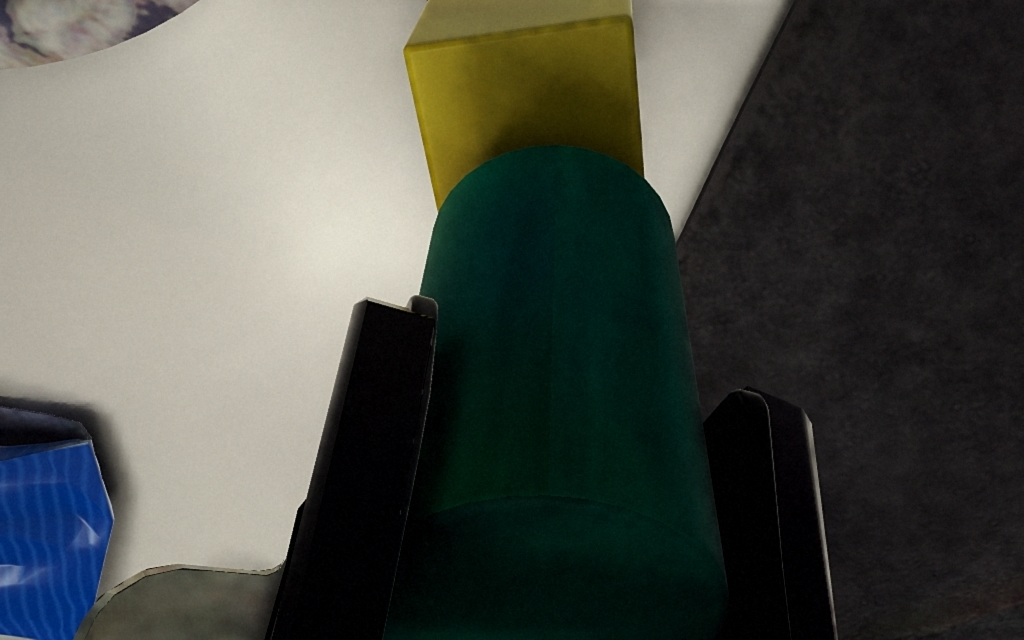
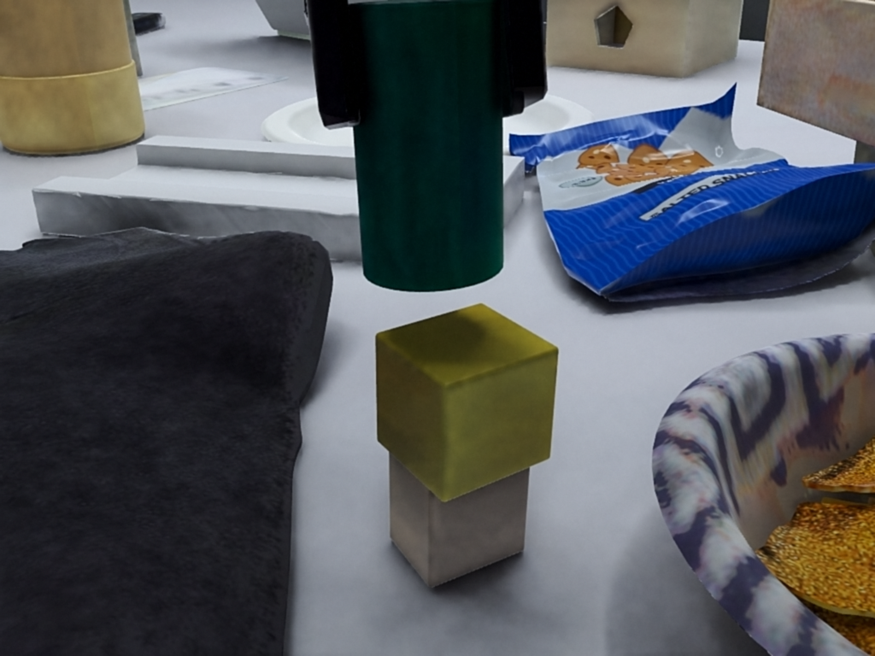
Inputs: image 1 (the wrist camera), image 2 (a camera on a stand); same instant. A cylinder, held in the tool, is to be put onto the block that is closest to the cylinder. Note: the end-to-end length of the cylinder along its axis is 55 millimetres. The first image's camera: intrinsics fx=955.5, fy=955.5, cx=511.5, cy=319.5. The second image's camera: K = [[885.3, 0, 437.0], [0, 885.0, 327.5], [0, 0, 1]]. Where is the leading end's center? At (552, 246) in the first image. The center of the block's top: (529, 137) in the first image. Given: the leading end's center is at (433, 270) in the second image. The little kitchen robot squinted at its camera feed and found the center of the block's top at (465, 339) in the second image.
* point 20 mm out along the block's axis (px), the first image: (524, 208)
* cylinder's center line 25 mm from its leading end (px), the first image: (550, 380)
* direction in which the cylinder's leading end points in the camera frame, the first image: [0.04, -0.63, 0.77]
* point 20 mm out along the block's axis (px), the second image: (465, 253)
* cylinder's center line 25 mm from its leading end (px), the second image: (427, 155)
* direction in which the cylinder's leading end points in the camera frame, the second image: [0.05, 0.93, 0.37]
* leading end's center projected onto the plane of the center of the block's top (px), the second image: (434, 326)
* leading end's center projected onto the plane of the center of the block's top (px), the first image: (553, 197)
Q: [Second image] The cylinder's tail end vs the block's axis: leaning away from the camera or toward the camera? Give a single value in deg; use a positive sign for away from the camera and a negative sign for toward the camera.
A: 4
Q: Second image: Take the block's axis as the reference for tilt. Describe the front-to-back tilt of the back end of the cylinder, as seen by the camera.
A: Leaning away from the camera
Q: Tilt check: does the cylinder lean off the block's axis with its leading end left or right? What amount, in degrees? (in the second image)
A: 2° right
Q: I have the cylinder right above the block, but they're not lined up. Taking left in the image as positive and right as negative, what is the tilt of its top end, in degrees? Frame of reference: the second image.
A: 2°
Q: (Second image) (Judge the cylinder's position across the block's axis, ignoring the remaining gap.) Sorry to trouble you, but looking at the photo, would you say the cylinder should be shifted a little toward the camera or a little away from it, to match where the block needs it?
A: toward
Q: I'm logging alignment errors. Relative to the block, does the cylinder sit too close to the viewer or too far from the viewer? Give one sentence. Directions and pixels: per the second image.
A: It sits too far from the viewer.
